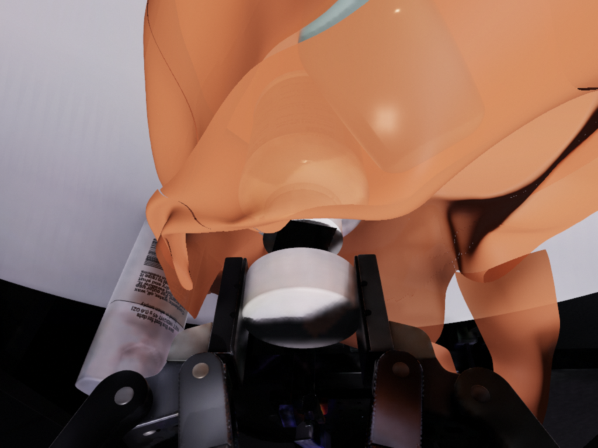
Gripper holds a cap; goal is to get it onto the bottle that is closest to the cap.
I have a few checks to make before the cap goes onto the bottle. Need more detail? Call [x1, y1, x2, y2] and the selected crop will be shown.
[190, 200, 370, 380]
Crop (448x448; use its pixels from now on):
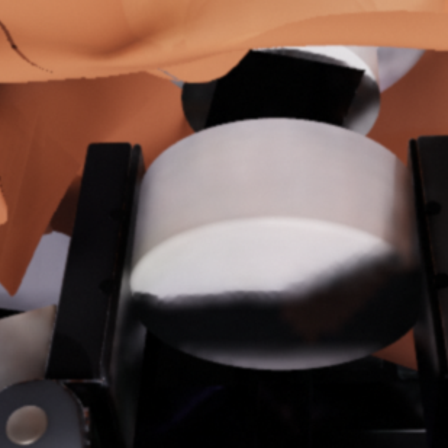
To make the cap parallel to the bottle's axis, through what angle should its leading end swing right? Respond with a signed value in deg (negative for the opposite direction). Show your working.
Leading end at (278, 206)
10 mm back along its center line: (277, 268)
If it were straight, that would be at (277, 266)
The difference has a component of 0.4 px right
At about 7.47 px/mm, that's 0.4 / 7.47 = 0.1 mm
Its back end leans asin(0.1 / 10) = 1° that way, so its leading end points left
So: 1
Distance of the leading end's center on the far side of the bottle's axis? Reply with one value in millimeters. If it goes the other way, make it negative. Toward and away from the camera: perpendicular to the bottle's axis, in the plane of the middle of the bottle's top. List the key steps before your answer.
Leading end at (278, 206), bottle at (280, 103)
Gap along the axis ≈ 19.4 mm
Pushed straight on, it lands at (280, 104)
Its miss has a component of 1.3 px to the far side
Scale that way ≈ 4.41 px/mm
Offset = 1.3 / 4.41 = 0.3 mm
So: 0.3
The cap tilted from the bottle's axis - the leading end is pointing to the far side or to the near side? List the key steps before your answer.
If it were straight, the cap would be seen about 53° from end-on
It's seen about 56° from end-on
Its back end leans 56 - 53 = 3° to the far side, so its leading end points to the near side
So: Near side
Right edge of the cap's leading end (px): (417, 208)
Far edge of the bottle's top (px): (279, 167)
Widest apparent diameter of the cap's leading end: 279 px
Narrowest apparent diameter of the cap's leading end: 158 px
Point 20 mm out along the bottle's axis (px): (278, 208)
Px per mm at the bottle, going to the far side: 4.4
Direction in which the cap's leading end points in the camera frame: [0.02, -0.74, 0.67]
